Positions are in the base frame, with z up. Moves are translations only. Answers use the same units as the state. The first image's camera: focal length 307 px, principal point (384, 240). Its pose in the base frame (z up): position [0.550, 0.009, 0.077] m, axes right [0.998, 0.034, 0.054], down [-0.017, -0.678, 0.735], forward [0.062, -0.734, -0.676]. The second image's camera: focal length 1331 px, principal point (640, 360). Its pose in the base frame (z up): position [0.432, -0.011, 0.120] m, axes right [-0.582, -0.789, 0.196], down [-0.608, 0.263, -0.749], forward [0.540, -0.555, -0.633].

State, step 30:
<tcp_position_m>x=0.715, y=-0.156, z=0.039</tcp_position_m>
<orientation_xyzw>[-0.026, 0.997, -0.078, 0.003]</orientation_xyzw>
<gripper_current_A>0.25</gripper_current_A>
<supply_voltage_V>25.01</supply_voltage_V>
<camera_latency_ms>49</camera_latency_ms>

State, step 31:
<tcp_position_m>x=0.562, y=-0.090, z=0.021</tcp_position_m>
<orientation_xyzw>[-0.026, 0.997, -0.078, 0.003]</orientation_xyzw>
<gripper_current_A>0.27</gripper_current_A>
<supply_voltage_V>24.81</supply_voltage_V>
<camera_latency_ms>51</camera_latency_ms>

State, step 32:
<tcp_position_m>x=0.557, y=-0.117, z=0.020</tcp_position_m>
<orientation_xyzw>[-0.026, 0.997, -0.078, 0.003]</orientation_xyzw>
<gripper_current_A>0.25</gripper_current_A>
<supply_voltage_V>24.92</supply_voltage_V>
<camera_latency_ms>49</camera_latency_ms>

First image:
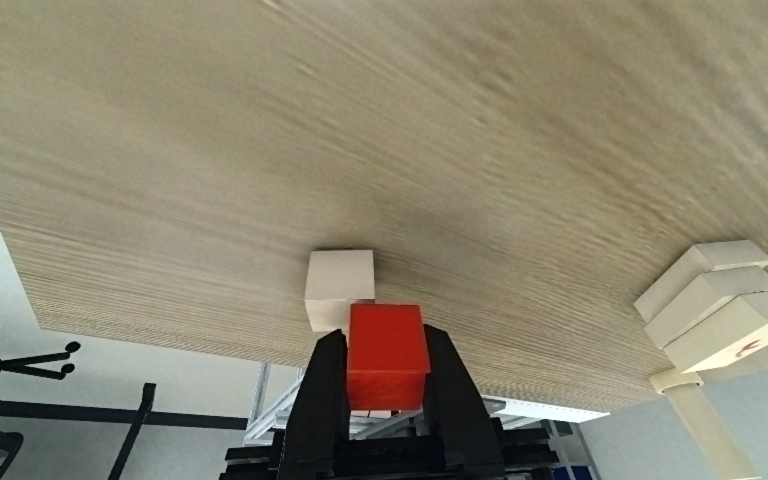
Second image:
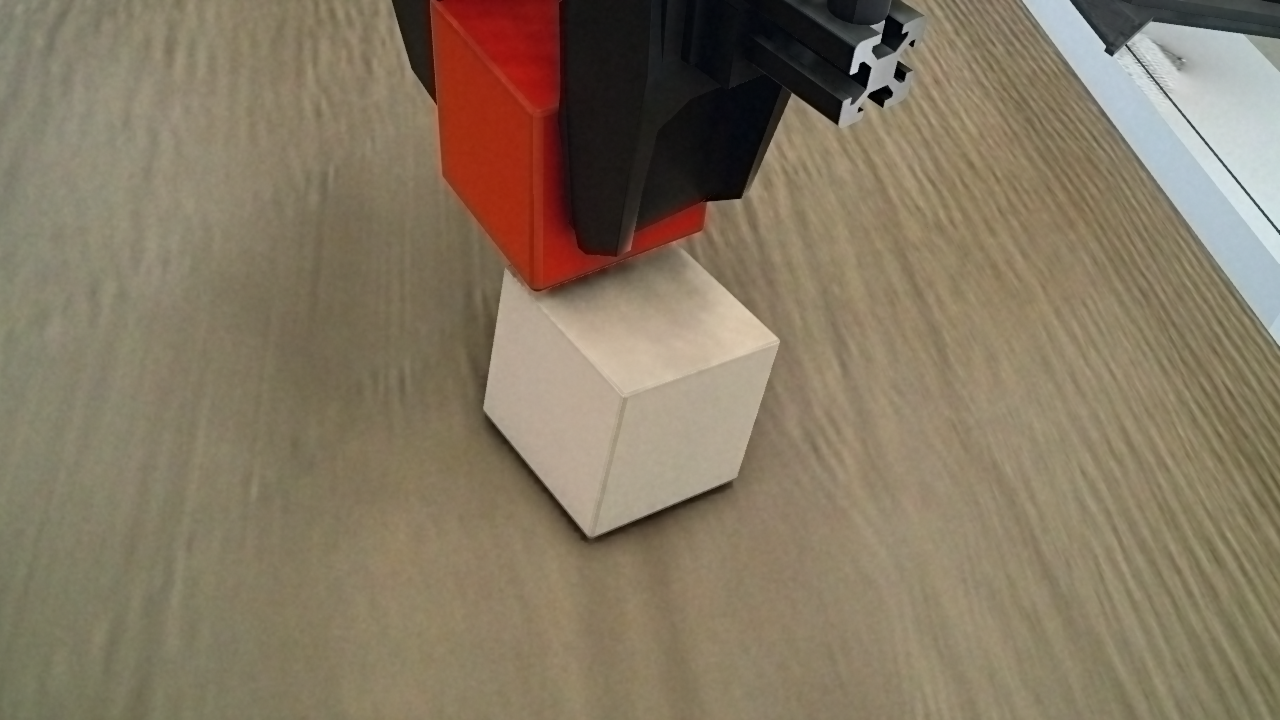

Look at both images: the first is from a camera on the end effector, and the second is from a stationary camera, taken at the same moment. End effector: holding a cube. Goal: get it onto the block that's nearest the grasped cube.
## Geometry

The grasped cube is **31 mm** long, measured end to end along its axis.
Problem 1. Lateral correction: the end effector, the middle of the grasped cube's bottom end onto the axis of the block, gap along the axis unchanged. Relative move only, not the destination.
x=-0.018, y=-0.001, z=0.000
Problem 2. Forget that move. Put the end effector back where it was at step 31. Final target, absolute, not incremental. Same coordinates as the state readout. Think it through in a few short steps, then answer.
Now at x=0.557, y=-0.117, z=0.020
Move by x=0.005, y=0.027, z=0.001
x: 0.557 + 0.005 = 0.562
y: -0.117 + 0.027 = -0.090
z: 0.020 + 0.001 = 0.021
So: x=0.562, y=-0.090, z=0.021
